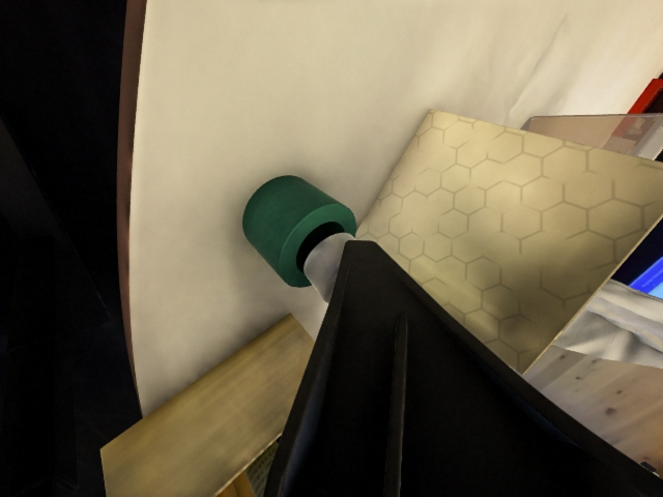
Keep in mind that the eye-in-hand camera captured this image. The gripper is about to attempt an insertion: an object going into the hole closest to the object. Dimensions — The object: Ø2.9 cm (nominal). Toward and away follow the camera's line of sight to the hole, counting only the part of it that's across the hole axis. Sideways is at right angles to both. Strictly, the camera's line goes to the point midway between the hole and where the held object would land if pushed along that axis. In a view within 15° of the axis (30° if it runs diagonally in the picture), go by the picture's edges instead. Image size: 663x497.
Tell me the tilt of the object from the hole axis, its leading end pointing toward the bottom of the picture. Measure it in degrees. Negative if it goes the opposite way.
-8
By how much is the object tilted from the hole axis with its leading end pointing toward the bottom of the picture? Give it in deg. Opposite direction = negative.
-8
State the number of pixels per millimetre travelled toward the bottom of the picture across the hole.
2.1
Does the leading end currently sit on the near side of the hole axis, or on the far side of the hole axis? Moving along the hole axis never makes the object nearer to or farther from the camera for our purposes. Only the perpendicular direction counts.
far side
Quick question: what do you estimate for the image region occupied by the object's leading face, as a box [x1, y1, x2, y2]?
[303, 232, 353, 278]
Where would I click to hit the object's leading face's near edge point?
(315, 244)
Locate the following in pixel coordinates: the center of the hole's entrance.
(321, 249)
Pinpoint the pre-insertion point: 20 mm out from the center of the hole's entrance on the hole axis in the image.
(350, 273)
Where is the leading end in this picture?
(329, 256)
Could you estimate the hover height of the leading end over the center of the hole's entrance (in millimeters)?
4.9
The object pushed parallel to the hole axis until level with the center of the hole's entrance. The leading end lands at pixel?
(323, 251)
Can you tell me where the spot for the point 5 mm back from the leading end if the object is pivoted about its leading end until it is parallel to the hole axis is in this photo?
(336, 262)
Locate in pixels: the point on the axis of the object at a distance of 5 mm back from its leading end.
(335, 263)
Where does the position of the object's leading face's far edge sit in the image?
(341, 265)
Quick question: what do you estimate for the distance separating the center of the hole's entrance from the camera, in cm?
12.0 cm
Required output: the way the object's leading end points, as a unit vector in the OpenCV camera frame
[-0.56, -0.63, 0.54]
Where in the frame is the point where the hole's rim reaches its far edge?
(334, 259)
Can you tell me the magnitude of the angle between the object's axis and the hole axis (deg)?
8
